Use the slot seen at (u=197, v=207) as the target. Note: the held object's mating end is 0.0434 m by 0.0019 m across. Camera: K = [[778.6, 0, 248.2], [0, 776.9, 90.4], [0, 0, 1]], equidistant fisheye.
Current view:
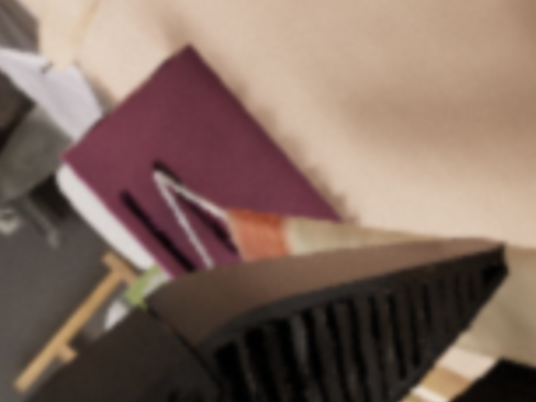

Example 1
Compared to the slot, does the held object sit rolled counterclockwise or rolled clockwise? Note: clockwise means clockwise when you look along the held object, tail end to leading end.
Clockwise
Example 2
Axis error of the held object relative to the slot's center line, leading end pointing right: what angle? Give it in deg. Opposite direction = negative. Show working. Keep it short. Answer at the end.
Leading end at [184, 224]
50 mm back along its center line: [243, 238]
If it were straight, that would be at [221, 241]
The difference has a component of 22.2 px right
At about 3.41 px/mm, that's 22.2 / 3.41 = 6.5 mm
Its tail end leans asin(6.5 / 50) = 7° that way, so its leading end points left
So: -7
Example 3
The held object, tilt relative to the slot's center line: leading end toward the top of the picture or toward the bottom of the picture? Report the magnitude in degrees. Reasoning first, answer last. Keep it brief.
Leading end at [184, 224]
50 mm back along its center line: [243, 238]
If it were straight, that would be at [221, 241]
The difference has a component of 1.4 px toward the top of the picture
At about 3.48 px/mm, that's 1.4 / 3.48 = 0.4 mm
Its tail end leans asin(0.4 / 50) = 0° that way
So: 0°
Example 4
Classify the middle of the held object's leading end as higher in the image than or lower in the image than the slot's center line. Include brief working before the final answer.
Leading end at [184, 224], slot at [197, 207]
Gap along the axis ≈ 4.0 mm
Pushed straight in, it lands at [182, 222]
Its miss has a component of 14.8 px toward the bottom of the picture
Scale that way ≈ 2.84 px/mm
Offset = 14.8 / 2.84 = 5.2 mm
So: Lower
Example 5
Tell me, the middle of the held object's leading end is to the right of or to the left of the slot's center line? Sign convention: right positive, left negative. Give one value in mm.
-5.4
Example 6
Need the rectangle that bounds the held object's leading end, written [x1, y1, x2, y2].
[154, 174, 214, 271]
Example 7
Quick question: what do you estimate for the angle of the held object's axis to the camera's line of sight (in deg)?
20
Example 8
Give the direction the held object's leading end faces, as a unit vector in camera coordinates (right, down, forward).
[-0.41, 0.07, 0.91]
